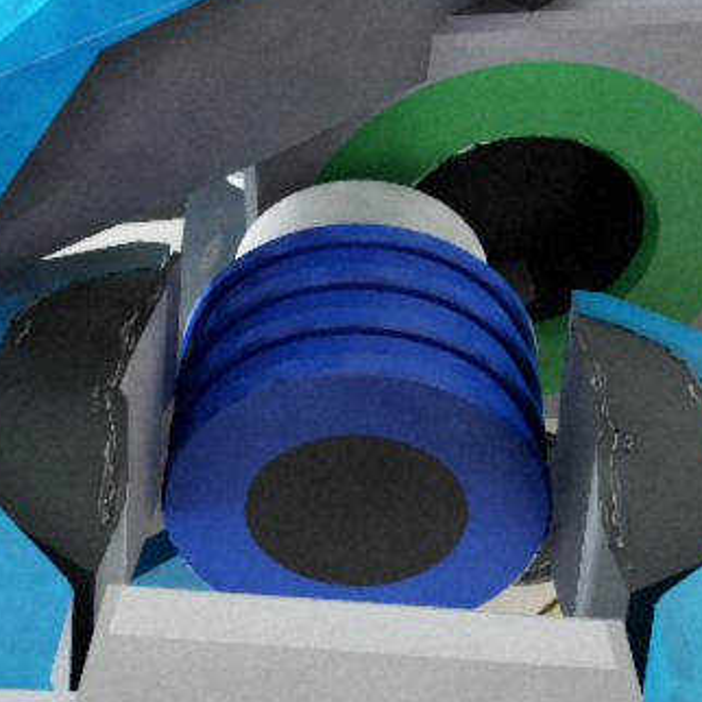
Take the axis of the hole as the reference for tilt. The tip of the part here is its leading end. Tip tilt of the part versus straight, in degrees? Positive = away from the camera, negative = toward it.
+3°
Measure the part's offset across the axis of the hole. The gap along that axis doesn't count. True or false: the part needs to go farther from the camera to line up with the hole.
True
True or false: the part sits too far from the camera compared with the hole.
False
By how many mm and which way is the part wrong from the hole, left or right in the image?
20.5 mm left
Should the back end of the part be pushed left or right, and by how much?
Right, 5°
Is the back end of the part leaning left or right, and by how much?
Left, 5°
